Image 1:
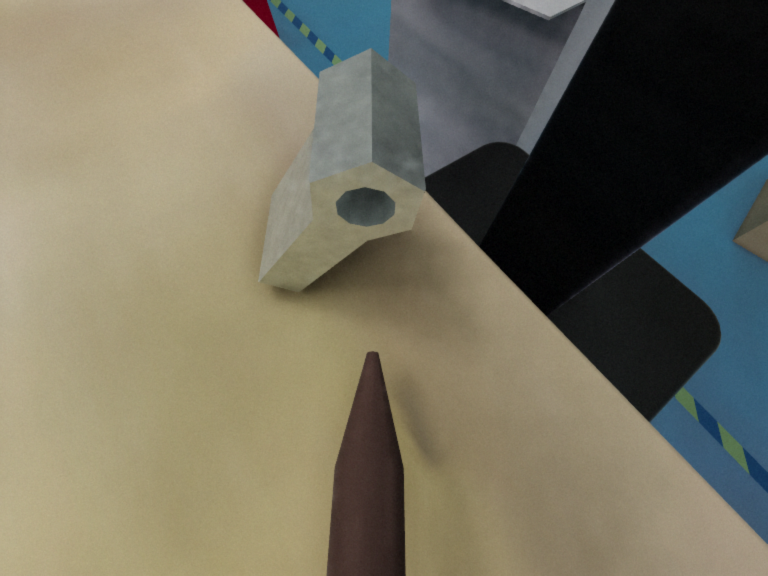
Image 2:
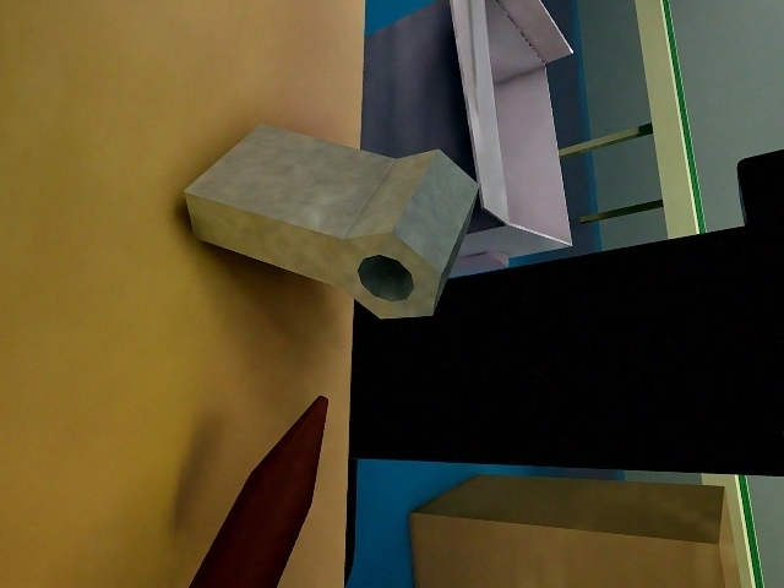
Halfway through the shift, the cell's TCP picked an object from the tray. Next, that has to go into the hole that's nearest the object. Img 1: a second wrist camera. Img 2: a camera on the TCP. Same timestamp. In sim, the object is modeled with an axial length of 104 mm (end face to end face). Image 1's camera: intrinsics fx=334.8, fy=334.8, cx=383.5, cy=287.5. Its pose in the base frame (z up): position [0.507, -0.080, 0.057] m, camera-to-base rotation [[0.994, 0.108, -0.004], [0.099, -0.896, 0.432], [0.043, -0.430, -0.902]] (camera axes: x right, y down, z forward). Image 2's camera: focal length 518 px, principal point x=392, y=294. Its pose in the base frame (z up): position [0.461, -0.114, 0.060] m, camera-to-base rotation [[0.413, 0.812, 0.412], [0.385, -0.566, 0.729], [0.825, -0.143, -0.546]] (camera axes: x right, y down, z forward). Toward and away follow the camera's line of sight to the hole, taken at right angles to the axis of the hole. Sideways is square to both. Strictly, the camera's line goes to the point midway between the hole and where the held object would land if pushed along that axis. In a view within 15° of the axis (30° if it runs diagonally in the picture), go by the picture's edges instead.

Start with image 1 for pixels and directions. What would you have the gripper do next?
Swing the object's tail end 5 degrees away from the camera, pivoting on its leading end. Move the object 0.12 cm left and 0.11 cm toward the camera. Then guide it straight in.
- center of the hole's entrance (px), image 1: x=365, y=208
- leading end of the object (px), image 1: x=372, y=353
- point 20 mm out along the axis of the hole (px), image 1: x=365, y=299
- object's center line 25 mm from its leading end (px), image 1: x=367, y=538
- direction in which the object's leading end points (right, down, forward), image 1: [0.01, -0.86, 0.51]
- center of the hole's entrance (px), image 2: x=385, y=279
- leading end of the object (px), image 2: x=323, y=399
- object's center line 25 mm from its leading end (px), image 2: x=252, y=547
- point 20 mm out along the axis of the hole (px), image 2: x=346, y=352
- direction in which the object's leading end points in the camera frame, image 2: [0.27, -0.62, 0.74]
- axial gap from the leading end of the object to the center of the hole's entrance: 2.95 cm
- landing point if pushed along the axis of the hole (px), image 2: x=384, y=284
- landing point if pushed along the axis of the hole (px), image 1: x=371, y=211

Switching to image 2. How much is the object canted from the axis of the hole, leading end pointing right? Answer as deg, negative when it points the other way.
-2

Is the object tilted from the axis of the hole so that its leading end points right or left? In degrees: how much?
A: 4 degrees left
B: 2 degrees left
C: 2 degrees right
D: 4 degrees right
B
